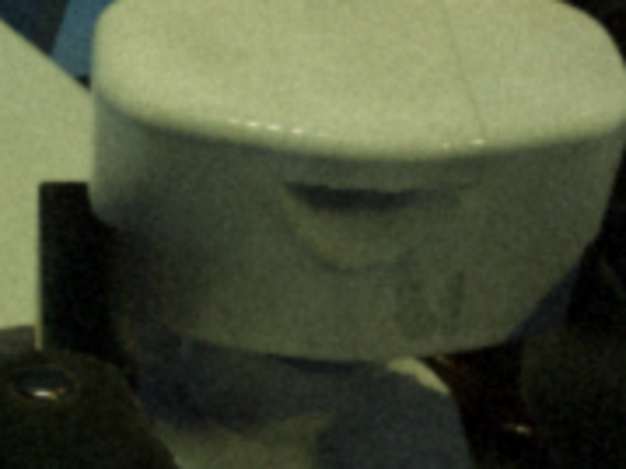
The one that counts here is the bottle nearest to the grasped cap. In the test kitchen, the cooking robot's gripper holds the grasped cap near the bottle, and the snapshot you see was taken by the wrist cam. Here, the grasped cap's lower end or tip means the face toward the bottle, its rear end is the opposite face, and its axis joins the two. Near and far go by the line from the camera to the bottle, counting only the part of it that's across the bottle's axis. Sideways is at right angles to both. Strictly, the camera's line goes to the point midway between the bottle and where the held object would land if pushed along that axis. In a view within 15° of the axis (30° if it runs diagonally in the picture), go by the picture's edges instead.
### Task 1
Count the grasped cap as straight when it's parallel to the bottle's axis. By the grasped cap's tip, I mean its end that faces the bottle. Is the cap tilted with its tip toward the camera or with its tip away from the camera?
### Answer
It's tilted 7° with its tip away from the camera.
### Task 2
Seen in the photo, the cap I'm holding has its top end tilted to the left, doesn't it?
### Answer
Yes
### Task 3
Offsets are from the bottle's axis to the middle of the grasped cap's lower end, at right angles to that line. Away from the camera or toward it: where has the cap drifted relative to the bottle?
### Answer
Toward it
